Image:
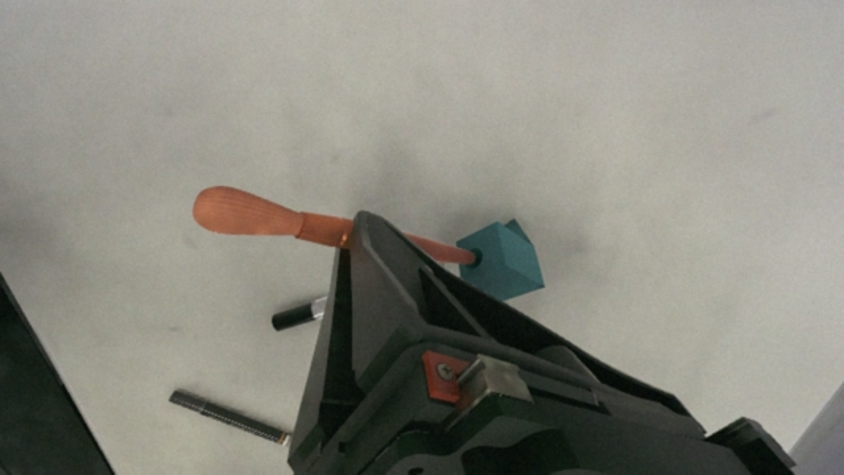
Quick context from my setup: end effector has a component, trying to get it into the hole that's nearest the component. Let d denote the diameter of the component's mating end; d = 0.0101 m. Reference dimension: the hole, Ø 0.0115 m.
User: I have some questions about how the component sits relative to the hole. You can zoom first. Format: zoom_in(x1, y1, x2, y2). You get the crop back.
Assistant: zoom_in(370, 200, 510, 340)
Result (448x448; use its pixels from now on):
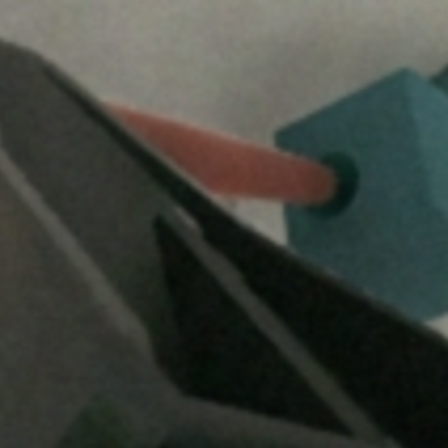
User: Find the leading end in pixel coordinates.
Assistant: (325, 185)
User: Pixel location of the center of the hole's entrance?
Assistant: (329, 185)
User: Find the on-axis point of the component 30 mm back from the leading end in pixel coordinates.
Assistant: (190, 159)
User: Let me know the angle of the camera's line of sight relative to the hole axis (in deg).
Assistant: 41°
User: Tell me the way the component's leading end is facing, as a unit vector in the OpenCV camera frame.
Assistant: [0.74, 0.17, 0.65]
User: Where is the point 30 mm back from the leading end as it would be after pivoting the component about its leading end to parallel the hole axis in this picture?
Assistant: (201, 121)
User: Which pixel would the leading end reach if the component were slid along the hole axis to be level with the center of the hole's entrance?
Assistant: (328, 187)
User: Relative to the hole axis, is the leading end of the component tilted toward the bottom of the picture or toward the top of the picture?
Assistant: up
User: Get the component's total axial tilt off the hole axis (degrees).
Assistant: 11°
